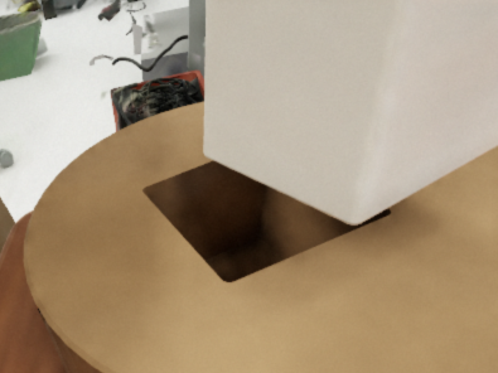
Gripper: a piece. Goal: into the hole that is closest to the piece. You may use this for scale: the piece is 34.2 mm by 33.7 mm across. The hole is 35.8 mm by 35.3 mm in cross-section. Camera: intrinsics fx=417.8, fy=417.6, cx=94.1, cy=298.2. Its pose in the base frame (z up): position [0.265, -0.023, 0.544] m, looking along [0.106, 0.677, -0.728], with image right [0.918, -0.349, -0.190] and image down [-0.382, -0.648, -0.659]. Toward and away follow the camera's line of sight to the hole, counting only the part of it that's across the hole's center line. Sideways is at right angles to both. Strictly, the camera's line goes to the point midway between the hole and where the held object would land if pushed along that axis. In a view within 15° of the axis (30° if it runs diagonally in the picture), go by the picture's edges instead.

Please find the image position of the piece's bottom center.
x=339, y=148

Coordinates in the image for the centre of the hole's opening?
x=252, y=199

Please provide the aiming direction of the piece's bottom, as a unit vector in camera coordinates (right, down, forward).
[0.22, 0.71, 0.67]

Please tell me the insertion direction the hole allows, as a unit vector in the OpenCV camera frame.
[0.19, 0.66, 0.73]

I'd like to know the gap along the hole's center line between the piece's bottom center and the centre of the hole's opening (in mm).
12.0 mm

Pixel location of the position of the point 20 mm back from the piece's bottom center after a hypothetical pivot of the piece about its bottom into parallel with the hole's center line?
x=373, y=18

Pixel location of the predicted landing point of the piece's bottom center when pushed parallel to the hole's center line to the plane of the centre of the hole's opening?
x=325, y=204

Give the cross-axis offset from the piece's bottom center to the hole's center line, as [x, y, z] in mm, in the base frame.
[-9.8, 9.4, 0.0]

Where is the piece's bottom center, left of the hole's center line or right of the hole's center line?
Right

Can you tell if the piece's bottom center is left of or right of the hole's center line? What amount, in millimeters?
Right, 13.5 mm

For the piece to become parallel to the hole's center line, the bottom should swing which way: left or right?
Left

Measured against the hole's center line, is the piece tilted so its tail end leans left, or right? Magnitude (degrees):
Left, 3 degrees

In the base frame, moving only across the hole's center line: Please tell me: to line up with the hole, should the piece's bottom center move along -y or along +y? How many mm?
+y, 9.4 mm

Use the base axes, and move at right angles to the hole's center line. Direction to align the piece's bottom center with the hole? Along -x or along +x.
-x

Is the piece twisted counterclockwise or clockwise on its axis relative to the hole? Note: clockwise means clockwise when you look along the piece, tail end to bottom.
Counterclockwise

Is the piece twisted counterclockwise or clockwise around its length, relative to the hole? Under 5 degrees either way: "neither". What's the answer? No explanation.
Counterclockwise

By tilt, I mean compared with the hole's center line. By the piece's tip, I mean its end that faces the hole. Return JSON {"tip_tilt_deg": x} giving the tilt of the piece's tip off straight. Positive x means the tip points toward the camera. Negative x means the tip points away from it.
{"tip_tilt_deg": 3}

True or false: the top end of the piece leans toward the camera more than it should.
False

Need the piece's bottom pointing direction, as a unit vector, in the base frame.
[0.00, -0.08, -1.00]
